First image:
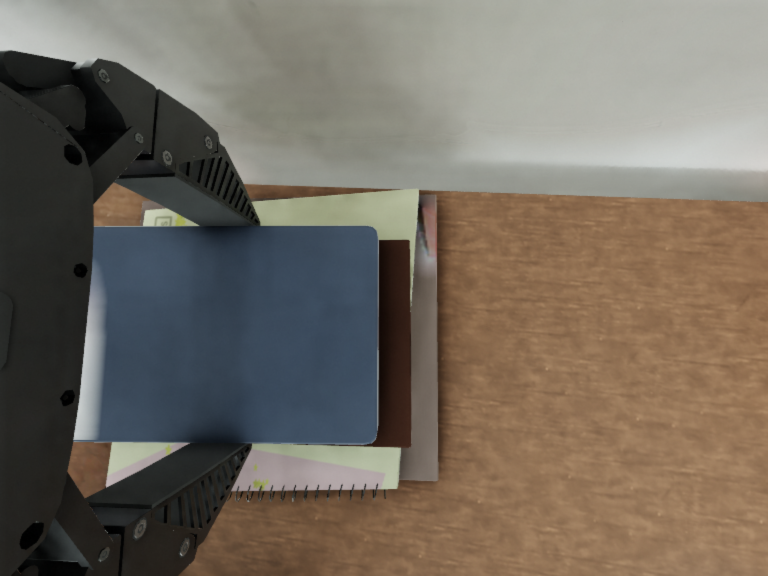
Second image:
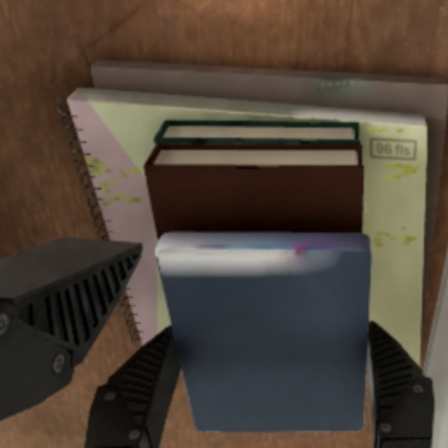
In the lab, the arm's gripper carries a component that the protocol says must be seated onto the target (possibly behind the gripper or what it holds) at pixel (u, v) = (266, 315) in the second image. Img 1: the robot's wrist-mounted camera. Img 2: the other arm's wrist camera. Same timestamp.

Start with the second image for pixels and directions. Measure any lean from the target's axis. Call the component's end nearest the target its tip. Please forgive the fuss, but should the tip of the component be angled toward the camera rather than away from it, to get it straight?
No
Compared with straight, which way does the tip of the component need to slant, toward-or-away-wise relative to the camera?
Away from the camera
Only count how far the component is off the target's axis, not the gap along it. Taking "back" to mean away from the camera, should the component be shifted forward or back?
forward
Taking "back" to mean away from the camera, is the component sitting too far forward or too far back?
too far back
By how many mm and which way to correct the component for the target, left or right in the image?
6.2 mm left
